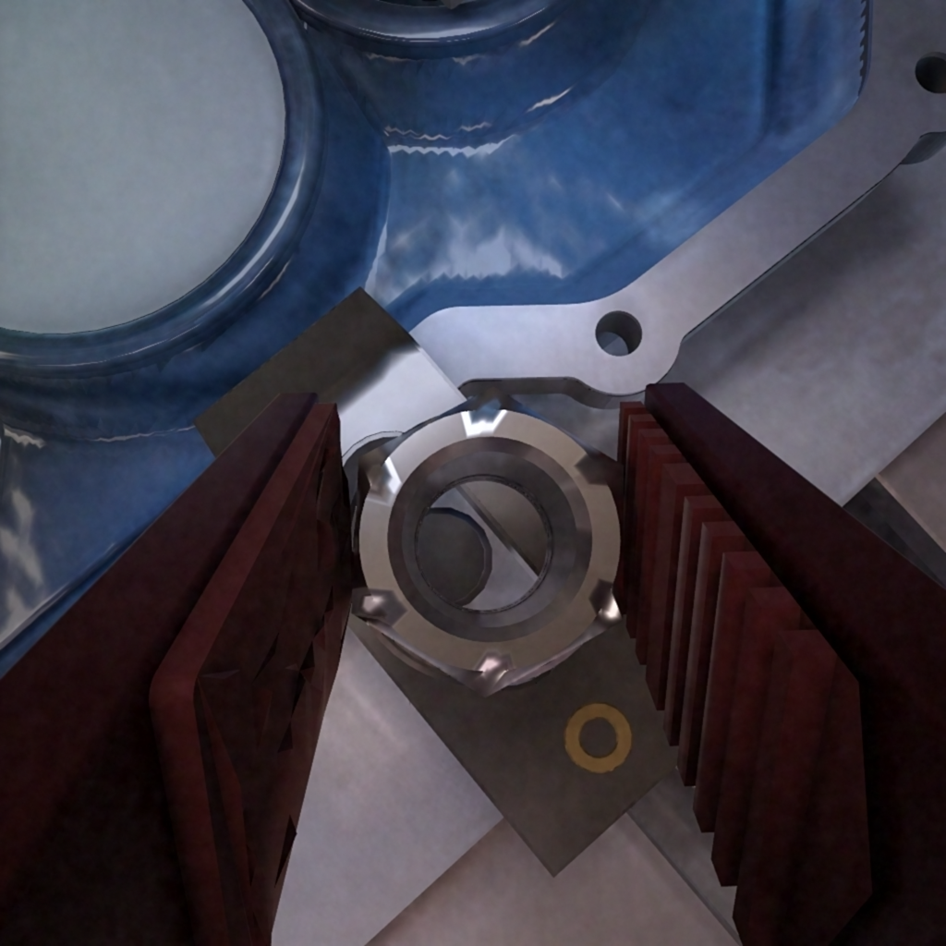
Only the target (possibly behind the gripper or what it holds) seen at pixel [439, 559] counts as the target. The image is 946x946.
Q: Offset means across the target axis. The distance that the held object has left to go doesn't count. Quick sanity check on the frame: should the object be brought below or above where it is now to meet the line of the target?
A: Below
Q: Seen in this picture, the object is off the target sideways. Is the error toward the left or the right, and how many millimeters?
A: Toward the right, 5.7 mm
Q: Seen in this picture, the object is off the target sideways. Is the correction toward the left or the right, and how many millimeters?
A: Toward the left, 5.7 mm
